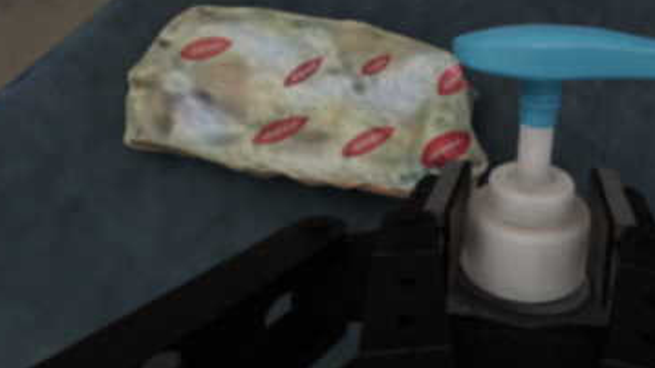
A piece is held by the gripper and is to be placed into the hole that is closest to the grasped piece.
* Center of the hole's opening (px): (518, 266)
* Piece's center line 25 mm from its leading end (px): (531, 183)
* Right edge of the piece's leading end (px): (584, 272)
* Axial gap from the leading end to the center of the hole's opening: 0.0053 m
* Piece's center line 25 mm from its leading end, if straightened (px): (542, 182)
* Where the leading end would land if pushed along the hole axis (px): (519, 278)
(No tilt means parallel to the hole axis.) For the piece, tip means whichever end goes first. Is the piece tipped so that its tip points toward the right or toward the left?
Its tip points toward the right.
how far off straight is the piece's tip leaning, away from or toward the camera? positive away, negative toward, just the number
+5°
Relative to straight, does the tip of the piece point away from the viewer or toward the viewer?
away
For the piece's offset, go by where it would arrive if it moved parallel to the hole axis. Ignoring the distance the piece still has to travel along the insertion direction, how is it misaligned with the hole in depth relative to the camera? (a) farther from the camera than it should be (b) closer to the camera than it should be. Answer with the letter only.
b
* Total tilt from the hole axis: 8°
